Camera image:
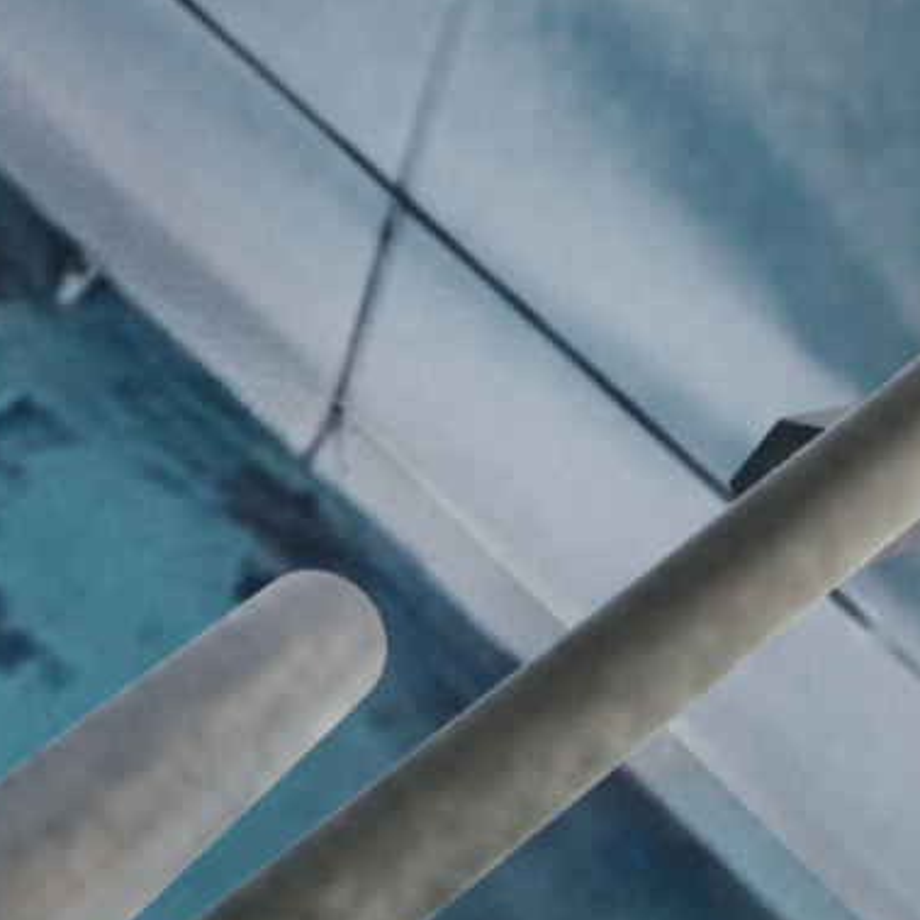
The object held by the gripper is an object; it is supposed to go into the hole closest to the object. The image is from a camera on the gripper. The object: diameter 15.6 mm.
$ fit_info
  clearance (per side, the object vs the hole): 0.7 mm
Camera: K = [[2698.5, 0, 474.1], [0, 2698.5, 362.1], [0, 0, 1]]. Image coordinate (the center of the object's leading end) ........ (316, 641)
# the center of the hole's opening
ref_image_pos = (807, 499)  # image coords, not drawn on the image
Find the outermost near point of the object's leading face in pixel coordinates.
(383, 619)
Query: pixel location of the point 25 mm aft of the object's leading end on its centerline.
(244, 700)
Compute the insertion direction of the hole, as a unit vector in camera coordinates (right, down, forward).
[0.42, -0.05, 0.91]
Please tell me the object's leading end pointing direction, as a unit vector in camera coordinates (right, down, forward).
[0.22, -0.13, 0.97]
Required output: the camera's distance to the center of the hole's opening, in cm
44.3 cm
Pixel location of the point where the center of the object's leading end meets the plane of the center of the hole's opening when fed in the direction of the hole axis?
(805, 497)
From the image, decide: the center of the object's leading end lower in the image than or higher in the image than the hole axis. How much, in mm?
0 mm
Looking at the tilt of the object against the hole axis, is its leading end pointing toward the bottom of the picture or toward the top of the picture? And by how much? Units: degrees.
8.2° up
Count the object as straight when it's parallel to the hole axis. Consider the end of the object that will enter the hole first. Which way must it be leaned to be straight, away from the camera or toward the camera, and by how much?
Toward the camera, 9.9°
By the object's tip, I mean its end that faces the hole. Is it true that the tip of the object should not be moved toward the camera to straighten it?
No
